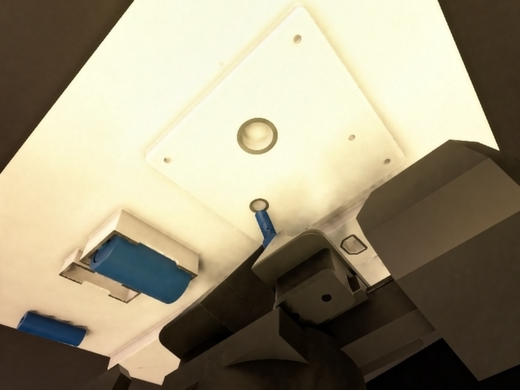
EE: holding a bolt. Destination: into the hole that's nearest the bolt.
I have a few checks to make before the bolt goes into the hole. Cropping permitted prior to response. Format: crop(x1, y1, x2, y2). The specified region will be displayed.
crop(220, 180, 320, 280)
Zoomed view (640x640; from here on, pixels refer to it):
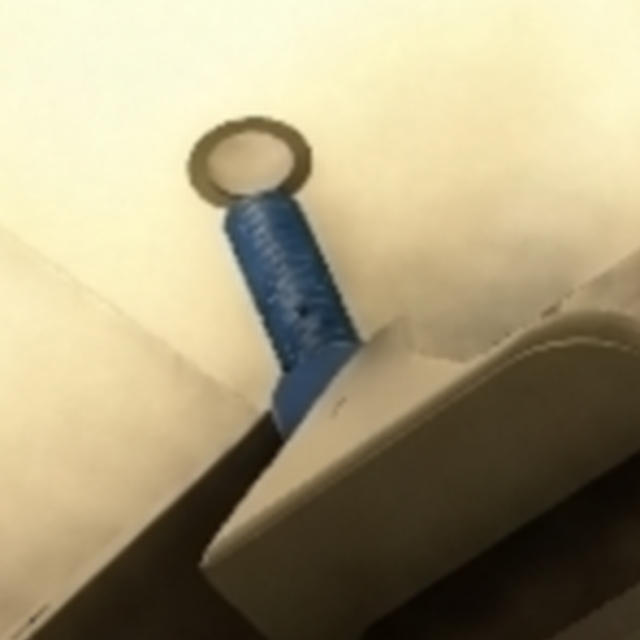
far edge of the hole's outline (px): [254, 198]
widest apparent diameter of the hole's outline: 88 px
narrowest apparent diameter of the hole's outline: 66 px
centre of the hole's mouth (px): [250, 165]

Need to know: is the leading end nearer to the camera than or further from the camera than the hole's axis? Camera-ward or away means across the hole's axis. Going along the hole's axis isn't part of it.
further

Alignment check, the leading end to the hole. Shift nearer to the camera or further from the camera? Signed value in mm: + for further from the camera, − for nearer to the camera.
-4
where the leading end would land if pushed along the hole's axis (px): [258, 195]
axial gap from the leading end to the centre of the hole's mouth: 3 mm

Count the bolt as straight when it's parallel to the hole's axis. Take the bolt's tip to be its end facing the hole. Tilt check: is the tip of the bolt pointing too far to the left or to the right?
left

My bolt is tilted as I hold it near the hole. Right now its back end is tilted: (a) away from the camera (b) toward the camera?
a
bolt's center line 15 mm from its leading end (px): [312, 334]
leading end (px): [260, 214]
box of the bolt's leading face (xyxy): [222, 188, 298, 239]
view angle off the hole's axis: 41°
